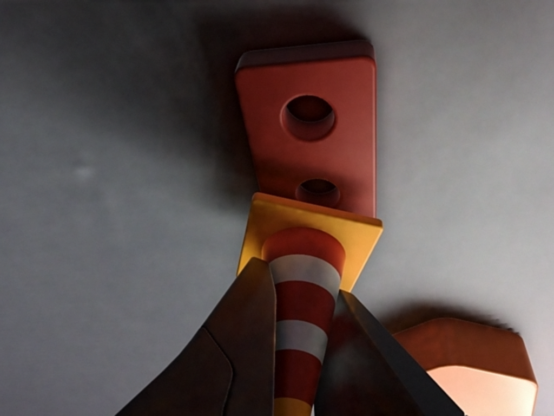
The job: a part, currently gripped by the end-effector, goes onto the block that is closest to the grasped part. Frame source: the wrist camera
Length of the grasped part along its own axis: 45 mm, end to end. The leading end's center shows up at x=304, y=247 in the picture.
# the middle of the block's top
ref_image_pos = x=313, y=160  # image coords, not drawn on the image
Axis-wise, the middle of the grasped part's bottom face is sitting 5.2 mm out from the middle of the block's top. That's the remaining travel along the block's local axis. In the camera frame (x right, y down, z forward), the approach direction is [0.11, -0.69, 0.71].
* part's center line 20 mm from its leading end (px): x=297, y=323
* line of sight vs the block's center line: 38°
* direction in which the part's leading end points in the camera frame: [0.11, -0.68, 0.72]
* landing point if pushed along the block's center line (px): x=305, y=231

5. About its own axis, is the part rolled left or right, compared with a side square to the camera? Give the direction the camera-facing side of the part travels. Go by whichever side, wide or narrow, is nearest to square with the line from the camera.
right

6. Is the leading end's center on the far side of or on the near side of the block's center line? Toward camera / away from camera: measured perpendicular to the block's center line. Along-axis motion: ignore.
far side

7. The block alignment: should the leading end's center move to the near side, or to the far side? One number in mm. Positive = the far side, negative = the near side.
-21.2

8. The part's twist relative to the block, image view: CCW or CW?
CW

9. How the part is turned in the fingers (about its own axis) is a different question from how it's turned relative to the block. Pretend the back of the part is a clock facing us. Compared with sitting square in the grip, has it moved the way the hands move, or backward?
It has moved backward, 13°.

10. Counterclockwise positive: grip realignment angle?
-13°
